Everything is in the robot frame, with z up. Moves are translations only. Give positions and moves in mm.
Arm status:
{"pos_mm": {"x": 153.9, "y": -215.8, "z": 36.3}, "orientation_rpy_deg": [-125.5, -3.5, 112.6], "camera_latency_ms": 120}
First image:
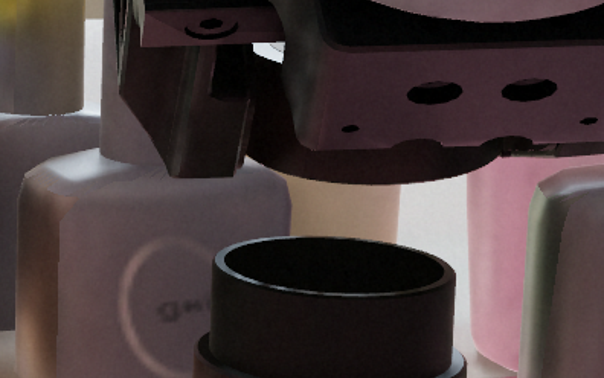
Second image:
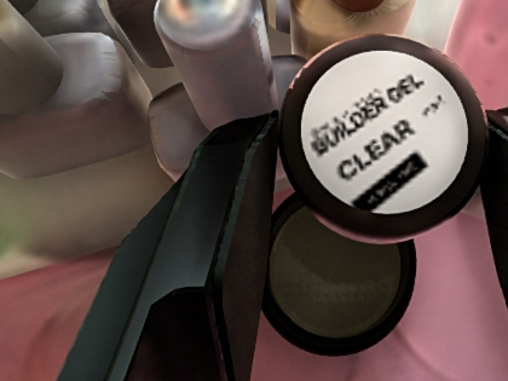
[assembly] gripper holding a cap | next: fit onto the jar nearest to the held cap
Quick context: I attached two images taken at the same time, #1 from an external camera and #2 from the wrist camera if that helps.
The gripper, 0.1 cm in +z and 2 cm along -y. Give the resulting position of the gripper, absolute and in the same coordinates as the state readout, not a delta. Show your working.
Now at {"x": 153.9, "y": -215.8, "z": 36.3}
Move by {"x": 0.0, "y": -20.0, "z": 1.0}
x: 153.9 + 0.0 = 153.9
y: -215.8 - 20.0 = -235.8
z: 36.3 + 1.0 = 37.3
=> {"x": 153.9, "y": -235.8, "z": 37.3}
